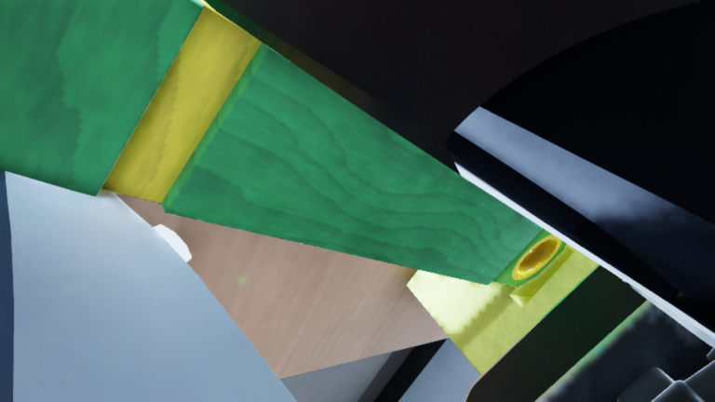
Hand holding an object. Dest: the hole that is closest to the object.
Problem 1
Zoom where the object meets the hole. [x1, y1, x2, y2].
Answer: [320, 102, 620, 402]
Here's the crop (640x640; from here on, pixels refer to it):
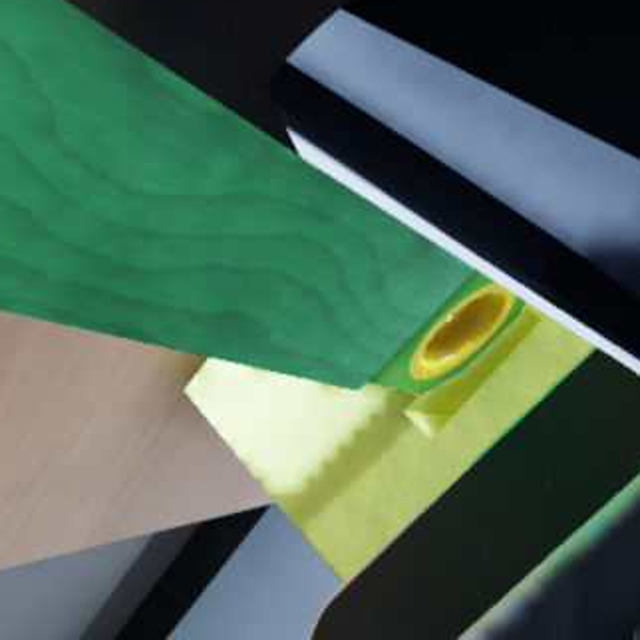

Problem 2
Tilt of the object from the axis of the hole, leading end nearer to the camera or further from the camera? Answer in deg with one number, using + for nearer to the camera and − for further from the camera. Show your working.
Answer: Leading end at (478, 331)
50 mm back along its center line: (354, 278)
If it were straight, that would be at (342, 304)
The difference has a component of 7.2 px nearer to the camera
At about 6.77 px/mm, that's 7.2 / 6.77 = 1.1 mm
Its back end leans asin(1.1 / 50) = 1° that way, so its leading end points further from the camera
Final answer: -1

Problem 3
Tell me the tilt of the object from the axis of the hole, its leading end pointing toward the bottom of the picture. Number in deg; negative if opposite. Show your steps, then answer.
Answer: Leading end at (478, 331)
50 mm back along its center line: (354, 278)
If it were straight, that would be at (342, 304)
The difference has a component of 27.2 px toward the top of the picture
At about 7.33 px/mm, that's 27.2 / 7.33 = 3.7 mm
Its back end leans asin(3.7 / 50) = 4° that way, so its leading end points toward the bottom of the picture
Final answer: 4

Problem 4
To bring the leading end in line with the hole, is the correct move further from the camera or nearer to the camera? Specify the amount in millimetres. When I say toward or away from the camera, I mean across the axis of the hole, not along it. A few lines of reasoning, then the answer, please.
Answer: Leading end at (478, 331), hole at (470, 367)
Gap along the axis ≈ 3.4 mm
Pushed straight in, it lands at (485, 332)
Its miss has a component of 11.6 px nearer to the camera
Scale that way ≈ 5.77 px/mm
Offset = 11.6 / 5.77 = 2.0 mm
Final answer: Further, 2.0 mm

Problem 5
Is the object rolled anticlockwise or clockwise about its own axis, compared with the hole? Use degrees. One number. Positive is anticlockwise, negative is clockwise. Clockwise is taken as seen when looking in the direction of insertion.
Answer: -2

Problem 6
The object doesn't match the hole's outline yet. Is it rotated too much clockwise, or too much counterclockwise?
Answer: It's rotated too much clockwise.

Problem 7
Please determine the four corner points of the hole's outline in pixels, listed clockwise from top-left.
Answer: (509, 292), (541, 319), (431, 439), (403, 411)

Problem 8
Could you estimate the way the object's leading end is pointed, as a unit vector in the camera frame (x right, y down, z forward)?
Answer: [0.64, 0.23, 0.73]
